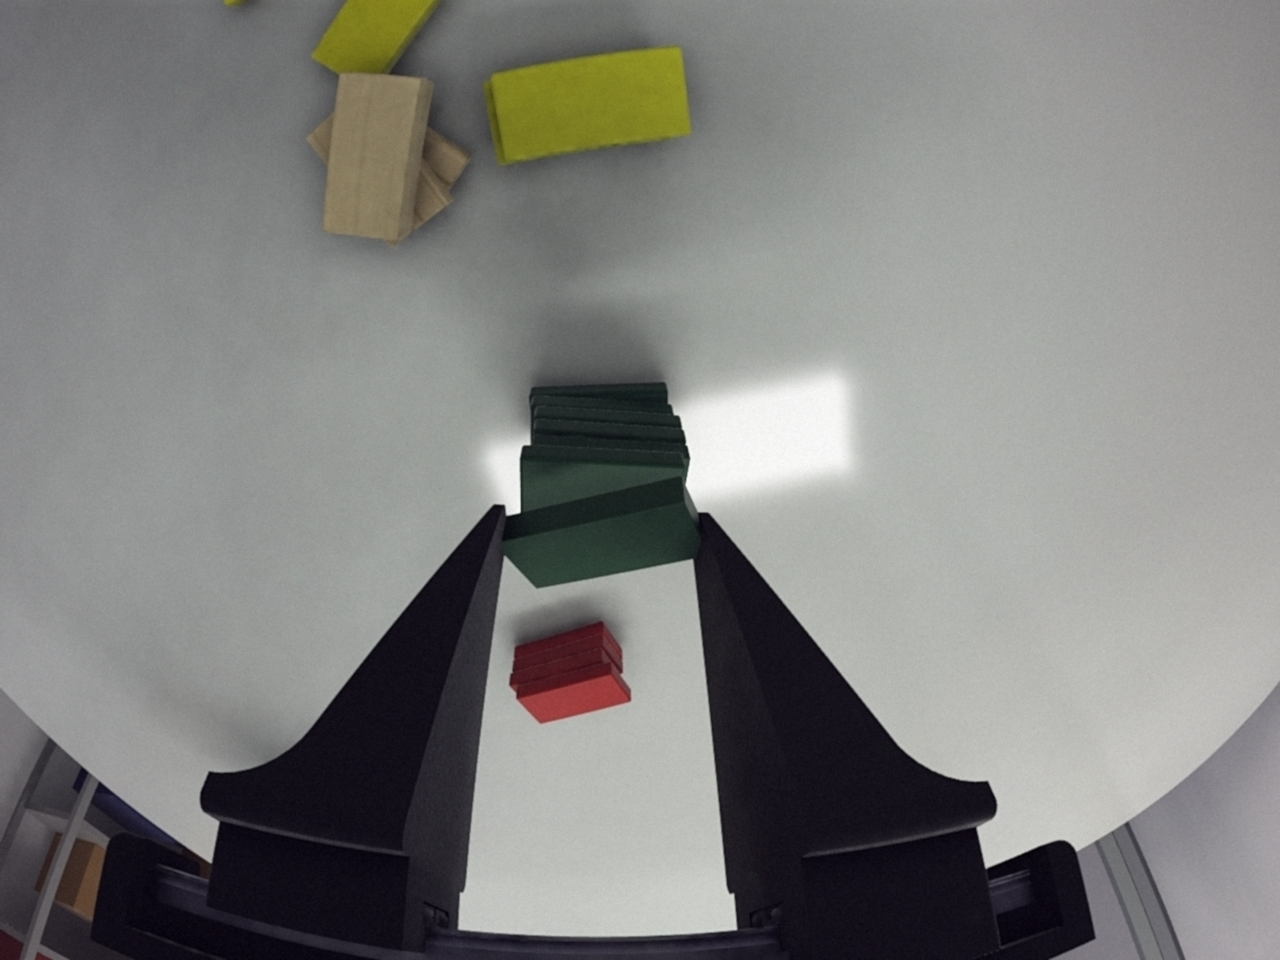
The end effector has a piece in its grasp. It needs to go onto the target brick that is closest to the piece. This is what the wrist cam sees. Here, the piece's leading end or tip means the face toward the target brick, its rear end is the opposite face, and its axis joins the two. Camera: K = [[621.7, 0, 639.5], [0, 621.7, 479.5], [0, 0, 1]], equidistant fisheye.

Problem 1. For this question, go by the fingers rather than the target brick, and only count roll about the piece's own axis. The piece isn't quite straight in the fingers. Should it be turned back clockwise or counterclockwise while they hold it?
It should be turned back clockwise, 23.8 degrees.
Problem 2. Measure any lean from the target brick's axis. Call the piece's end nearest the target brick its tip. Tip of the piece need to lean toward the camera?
No
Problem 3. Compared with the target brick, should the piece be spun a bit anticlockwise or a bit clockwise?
clockwise
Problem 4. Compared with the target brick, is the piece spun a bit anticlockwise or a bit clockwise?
anticlockwise
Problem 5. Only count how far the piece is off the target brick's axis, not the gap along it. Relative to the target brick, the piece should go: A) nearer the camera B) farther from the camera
B
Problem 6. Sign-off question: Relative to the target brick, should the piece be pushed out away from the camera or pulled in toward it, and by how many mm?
Out away from the camera, 9.2 mm
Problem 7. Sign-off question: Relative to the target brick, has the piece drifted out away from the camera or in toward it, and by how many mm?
In toward the camera, 9.2 mm
